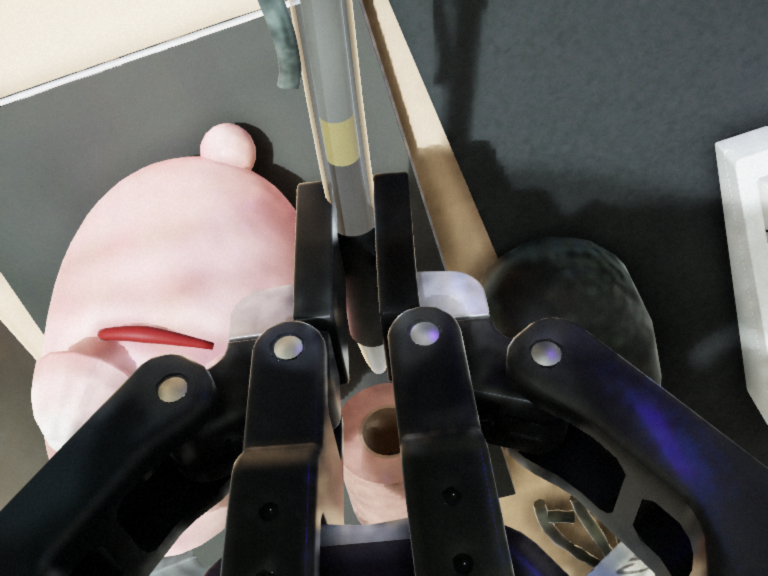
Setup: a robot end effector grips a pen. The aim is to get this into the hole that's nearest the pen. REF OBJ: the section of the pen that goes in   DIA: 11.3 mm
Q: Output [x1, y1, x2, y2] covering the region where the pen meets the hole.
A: [230, 190, 500, 460]
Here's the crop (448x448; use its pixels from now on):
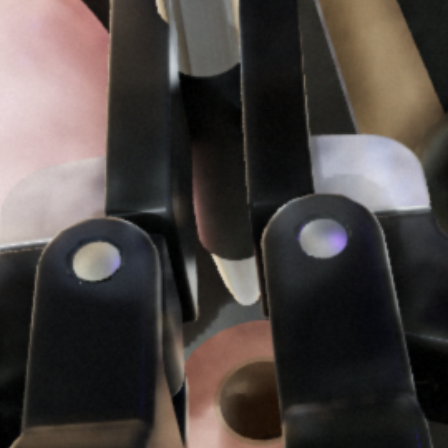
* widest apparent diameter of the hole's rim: 89 px
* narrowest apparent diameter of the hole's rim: 79 px
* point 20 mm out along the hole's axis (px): (251, 340)
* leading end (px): (247, 295)
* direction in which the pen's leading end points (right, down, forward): [0.08, 0.63, 0.77]
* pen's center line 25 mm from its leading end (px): (232, 198)
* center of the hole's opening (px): (263, 399)
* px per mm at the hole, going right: 5.7

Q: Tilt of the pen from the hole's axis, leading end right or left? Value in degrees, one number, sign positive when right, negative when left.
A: -1
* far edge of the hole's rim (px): (256, 361)

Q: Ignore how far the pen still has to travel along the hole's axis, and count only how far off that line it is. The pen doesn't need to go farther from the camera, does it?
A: No, it doesn't.

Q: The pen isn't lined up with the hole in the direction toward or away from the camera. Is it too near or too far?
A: Too far
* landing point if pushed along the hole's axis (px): (265, 391)
